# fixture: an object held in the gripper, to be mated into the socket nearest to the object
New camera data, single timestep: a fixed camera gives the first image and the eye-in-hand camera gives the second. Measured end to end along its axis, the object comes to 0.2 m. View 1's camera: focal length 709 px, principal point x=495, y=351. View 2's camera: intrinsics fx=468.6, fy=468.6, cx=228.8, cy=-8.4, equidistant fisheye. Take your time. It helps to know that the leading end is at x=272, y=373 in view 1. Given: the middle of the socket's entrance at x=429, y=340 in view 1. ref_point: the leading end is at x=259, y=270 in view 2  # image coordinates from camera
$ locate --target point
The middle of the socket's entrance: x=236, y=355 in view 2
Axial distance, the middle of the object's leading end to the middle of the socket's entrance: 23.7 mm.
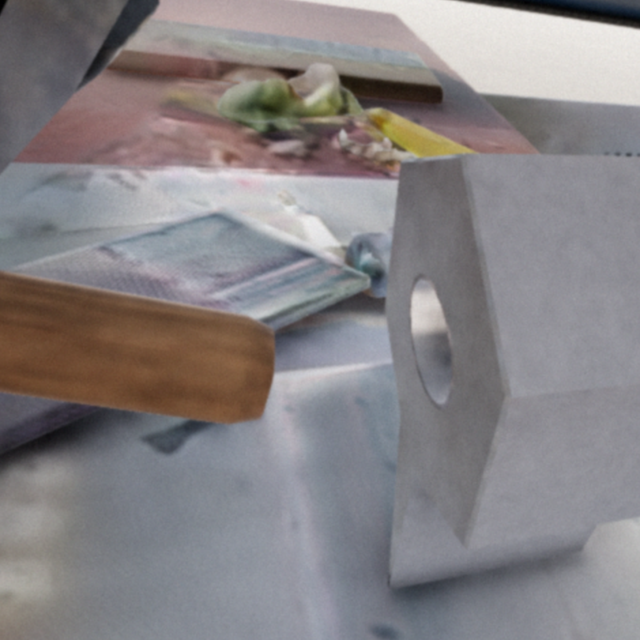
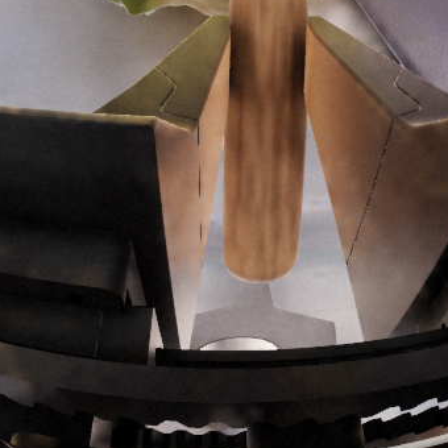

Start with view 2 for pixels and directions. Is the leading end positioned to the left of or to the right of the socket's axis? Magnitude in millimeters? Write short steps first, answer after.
Leading end at x=259, y=270, socket at x=236, y=355
Gap along the axis ≈ 23.7 mm
Pushed straight in, it lands at x=264, y=333
Its miss has a component of 30.5 px to the right
Scale that way ≈ 3.41 px/mm
Offset = 30.5 / 3.41 = 8.9 mm
Answer: Right, 8.9 mm

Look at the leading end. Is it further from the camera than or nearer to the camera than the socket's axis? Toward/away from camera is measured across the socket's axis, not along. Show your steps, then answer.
View 2: leading end at x=259, y=270, socket at x=236, y=355
View 1: leading end at x=272, y=373, socket at x=429, y=340
Let g be the gap along the axis, d the offset away from view 2's camera, and s the offset to the right in view 2
s ≈ 8.9 mm
In view 2 it looks 24.7 mm out along the axis: 0.78 g + 0.62 d - 0.02 s = 24.7
In view 1 it looks 3.4 mm across the axis (down is positive): 0.83 d - 0.55 s = 3.4
Solving: g = 24.0 mm, d = 10.0 mm
Answer: Further

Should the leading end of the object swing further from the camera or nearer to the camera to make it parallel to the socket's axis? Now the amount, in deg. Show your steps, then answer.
If it were straight, the object would be seen about 62° from end-on
It's seen about 47° from end-on
Its rear end leans 62 - 47 = 15° nearer to the camera, so its leading end points further from the camera
Answer: Nearer, 15 degrees
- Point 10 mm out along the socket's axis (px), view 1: x=367, y=345
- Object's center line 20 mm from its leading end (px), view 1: x=139, y=352
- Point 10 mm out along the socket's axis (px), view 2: x=233, y=329
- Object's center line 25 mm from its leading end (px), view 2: x=262, y=202
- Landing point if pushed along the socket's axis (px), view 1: x=411, y=361

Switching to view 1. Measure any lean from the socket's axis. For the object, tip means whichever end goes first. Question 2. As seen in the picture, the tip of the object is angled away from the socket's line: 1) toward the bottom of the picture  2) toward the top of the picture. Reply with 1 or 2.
1

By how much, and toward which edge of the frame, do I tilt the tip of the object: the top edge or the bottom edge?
15° toward the top edge
